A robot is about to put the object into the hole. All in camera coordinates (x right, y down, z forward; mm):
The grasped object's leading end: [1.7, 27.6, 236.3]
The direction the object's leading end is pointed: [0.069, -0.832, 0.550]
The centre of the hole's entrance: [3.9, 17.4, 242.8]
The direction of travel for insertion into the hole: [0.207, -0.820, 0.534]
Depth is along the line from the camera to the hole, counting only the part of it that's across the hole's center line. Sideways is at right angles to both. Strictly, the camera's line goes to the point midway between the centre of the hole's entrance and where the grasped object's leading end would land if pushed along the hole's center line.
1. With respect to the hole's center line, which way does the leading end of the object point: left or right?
Left
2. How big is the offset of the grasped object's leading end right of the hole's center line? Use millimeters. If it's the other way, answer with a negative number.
0.3
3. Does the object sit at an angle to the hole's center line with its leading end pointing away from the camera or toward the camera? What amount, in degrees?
Away, 1.2°
